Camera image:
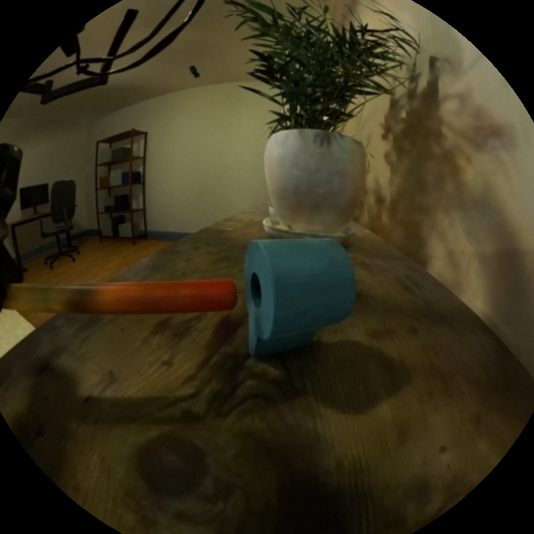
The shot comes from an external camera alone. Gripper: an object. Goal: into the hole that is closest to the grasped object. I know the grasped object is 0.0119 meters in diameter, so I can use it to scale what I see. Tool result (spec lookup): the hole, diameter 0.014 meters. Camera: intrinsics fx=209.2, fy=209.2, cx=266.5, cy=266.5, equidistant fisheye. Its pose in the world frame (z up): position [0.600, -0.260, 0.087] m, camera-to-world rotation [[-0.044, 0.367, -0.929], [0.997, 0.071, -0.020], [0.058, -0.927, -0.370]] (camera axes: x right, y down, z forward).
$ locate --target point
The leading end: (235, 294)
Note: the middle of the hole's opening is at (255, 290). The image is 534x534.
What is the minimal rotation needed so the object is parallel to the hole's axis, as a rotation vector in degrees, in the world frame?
[2, 1, 1]

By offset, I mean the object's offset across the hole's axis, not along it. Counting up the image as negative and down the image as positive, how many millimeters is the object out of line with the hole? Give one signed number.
+0.6 mm

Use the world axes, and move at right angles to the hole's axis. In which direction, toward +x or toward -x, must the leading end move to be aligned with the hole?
+x

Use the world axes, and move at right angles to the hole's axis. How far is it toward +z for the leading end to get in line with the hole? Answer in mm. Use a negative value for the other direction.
2.1

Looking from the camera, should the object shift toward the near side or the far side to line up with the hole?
Near side

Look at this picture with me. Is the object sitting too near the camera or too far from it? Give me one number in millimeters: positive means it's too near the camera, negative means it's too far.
-3.1 mm

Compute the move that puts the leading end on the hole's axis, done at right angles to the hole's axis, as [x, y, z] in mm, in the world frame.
[2.2, 0.9, 2.1]

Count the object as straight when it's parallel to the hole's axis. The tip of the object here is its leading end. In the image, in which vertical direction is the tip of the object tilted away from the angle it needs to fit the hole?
Down
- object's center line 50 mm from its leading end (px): (108, 298)
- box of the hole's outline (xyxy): [250, 272, 261, 309]
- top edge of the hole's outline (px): (253, 272)
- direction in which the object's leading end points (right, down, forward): [0.94, -0.03, 0.34]
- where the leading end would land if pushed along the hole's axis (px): (253, 292)
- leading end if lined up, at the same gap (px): (237, 292)
